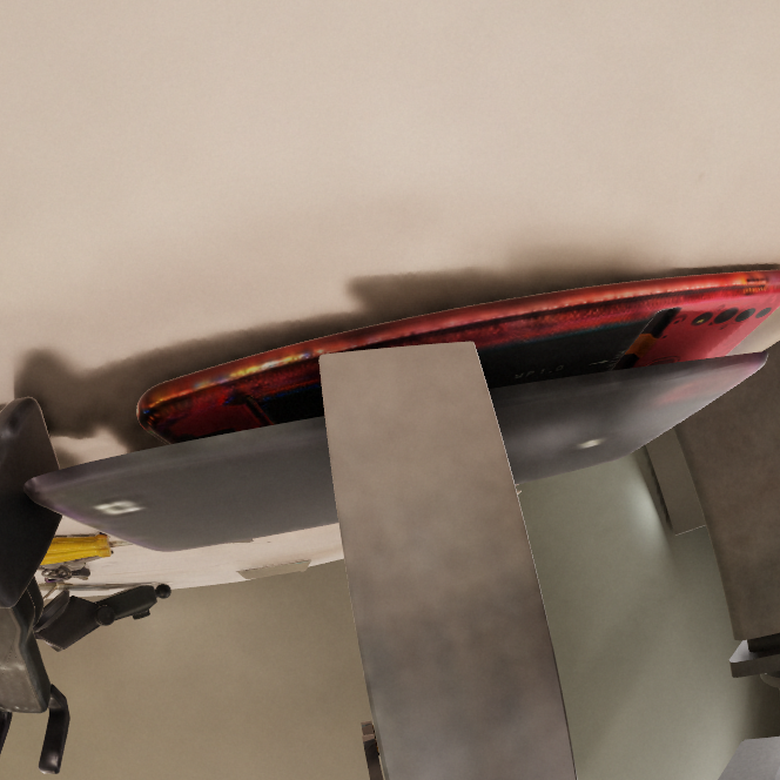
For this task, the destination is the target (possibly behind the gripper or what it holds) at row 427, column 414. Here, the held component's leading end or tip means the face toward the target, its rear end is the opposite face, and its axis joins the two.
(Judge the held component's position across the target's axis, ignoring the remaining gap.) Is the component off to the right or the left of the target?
It's off to the right.

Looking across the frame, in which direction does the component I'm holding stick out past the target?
To the right.

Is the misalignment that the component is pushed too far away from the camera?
No
